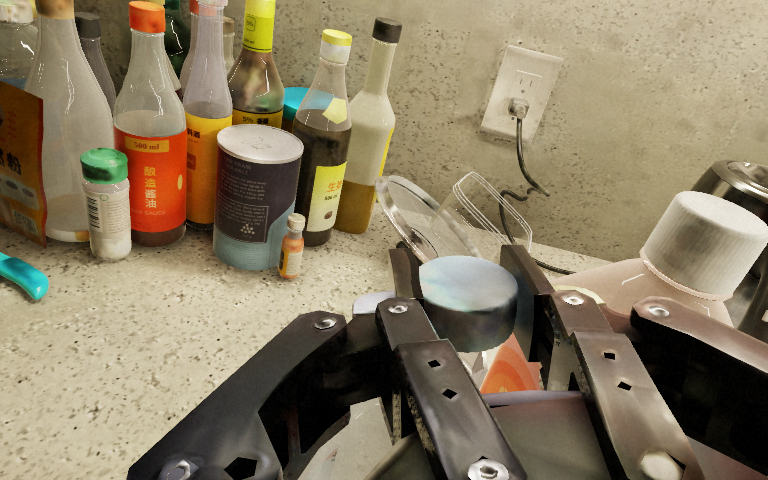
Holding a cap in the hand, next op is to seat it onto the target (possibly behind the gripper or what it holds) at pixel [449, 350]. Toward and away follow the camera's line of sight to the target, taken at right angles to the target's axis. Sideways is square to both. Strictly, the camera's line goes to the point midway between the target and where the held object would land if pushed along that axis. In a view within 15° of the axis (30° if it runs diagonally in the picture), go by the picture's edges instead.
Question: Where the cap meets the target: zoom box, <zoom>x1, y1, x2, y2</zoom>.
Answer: <zoom>400, 240, 560, 400</zoom>
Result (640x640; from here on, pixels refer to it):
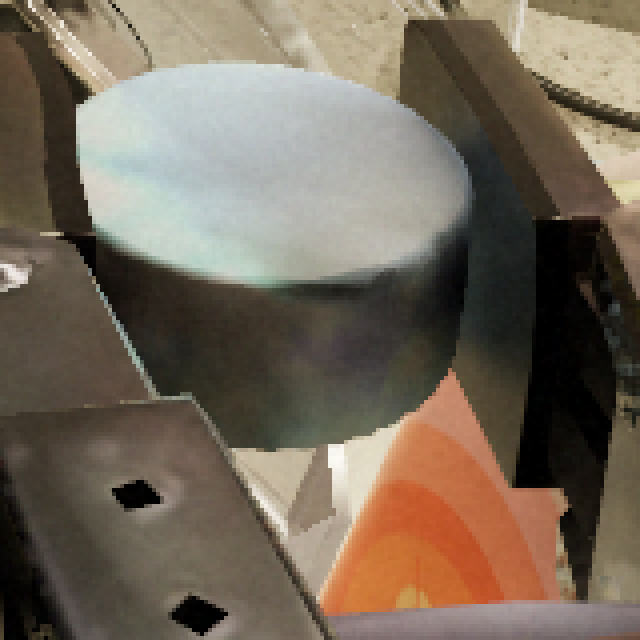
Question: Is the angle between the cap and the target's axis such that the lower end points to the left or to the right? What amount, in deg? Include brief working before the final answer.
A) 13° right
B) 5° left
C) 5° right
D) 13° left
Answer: Lower end at (243, 317)
10 mm back along its center line: (252, 210)
If it were straight, that would be at (282, 219)
The difference has a component of 30.8 px to the left
At about 13.43 px/mm, that's 30.8 / 13.43 = 2.3 mm
Its top leans asin(2.3 / 10) = 13° that way, so its lower end points to the right
Final answer: A
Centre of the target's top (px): (198, 442)
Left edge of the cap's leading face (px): (45, 274)
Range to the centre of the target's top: 17.2 cm
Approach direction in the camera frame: [-0.21, 0.82, 0.53]
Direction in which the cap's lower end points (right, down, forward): [0.00, 0.88, 0.47]
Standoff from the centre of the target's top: 13.4 mm
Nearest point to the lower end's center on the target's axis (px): (246, 321)
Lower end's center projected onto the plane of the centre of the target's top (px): (195, 437)
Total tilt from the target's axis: 13°
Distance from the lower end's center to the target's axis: 0.5 mm
